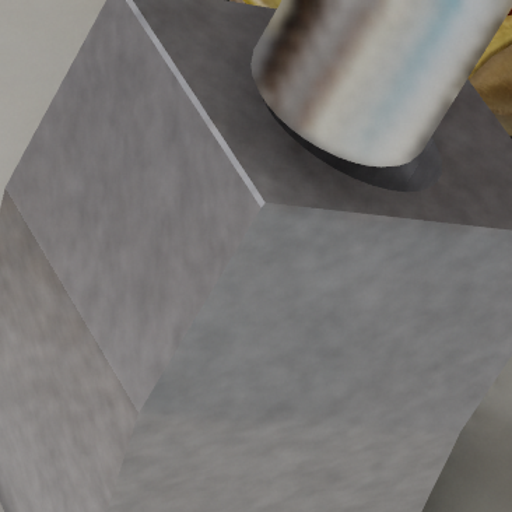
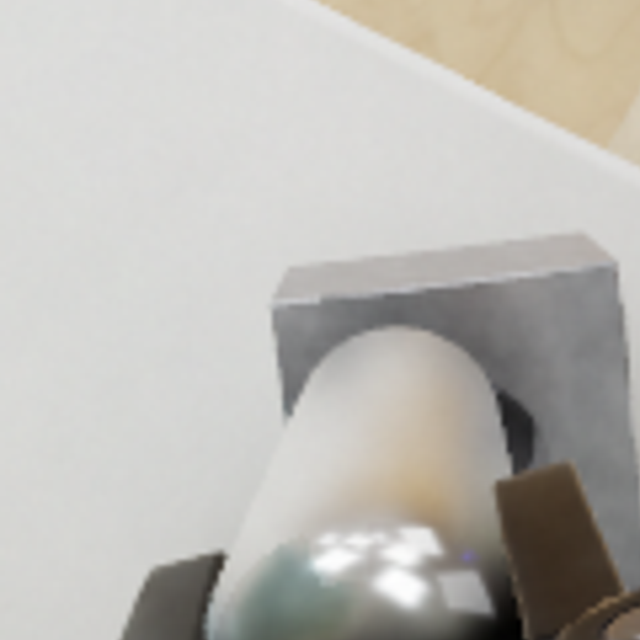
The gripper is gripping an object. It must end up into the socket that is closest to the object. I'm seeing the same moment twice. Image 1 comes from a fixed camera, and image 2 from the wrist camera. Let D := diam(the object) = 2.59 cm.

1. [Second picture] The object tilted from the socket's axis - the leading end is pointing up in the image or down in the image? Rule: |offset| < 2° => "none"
none

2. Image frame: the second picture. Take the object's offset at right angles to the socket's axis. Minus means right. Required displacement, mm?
-6.3 mm

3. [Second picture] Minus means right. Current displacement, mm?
6.3 mm

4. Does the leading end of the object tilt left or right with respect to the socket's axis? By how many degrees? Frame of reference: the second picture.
2° right

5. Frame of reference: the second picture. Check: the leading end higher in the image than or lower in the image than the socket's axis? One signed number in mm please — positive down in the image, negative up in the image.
-8.9

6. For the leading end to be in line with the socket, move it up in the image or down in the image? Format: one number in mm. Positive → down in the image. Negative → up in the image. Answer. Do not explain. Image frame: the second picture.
8.9
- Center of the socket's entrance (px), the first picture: x=351, y=123
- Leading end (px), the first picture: x=333, y=107
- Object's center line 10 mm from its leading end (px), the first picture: x=368, y=49
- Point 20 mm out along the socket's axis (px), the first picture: x=421, y=7
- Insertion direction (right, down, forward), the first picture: [-0.48, 0.70, 0.52]
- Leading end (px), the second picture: x=398, y=423
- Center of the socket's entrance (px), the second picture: x=446, y=477
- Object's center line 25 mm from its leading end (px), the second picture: x=393, y=469
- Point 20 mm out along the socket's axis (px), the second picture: x=451, y=520
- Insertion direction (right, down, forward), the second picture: [-0.04, 0.05, 1.00]
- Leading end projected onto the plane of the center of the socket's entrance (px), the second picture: x=398, y=413
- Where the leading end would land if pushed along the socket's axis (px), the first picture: x=313, y=141
